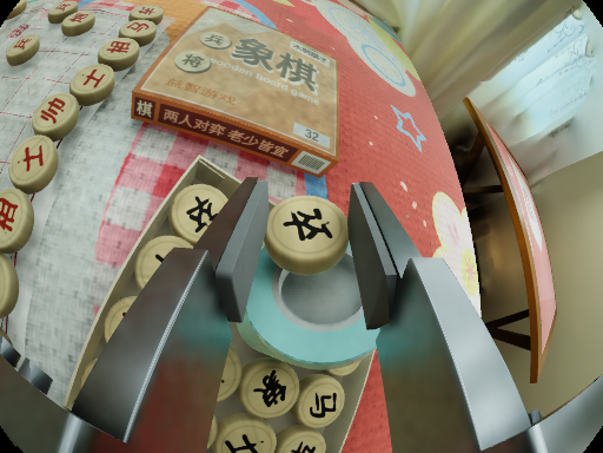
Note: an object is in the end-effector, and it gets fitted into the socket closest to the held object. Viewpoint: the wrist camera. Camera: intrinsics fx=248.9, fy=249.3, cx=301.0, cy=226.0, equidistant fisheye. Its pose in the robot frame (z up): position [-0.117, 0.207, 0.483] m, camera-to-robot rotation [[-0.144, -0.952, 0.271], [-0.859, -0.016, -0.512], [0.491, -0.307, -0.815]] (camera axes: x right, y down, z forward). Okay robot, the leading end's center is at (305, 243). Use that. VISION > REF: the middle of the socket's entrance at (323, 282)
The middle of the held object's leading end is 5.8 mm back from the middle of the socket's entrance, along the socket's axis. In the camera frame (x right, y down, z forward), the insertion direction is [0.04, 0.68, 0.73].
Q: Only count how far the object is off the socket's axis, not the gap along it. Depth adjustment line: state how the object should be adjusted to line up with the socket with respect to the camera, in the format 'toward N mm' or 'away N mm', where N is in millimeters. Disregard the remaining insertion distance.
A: toward 13 mm
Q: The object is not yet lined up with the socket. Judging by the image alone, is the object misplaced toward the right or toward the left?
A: Toward the left
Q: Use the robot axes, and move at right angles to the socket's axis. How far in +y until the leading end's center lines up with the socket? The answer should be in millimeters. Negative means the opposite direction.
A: 0
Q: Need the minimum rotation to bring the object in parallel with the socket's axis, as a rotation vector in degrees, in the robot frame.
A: [-3, 5, -1]
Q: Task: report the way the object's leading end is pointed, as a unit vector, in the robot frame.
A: [-0.38, -0.39, -0.84]
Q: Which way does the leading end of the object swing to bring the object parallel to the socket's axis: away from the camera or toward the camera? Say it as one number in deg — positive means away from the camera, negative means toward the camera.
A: -4
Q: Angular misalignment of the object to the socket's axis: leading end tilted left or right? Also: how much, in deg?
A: 4° left
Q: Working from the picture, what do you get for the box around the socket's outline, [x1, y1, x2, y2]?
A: [279, 247, 367, 324]
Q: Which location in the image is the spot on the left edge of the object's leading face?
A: (267, 241)
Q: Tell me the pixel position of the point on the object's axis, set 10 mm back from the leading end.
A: (307, 225)
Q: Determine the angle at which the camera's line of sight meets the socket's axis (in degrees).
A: 30
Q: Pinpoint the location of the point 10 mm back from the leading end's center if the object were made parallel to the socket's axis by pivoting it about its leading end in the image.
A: (304, 223)
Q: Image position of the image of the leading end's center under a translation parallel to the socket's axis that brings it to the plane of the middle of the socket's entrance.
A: (306, 253)
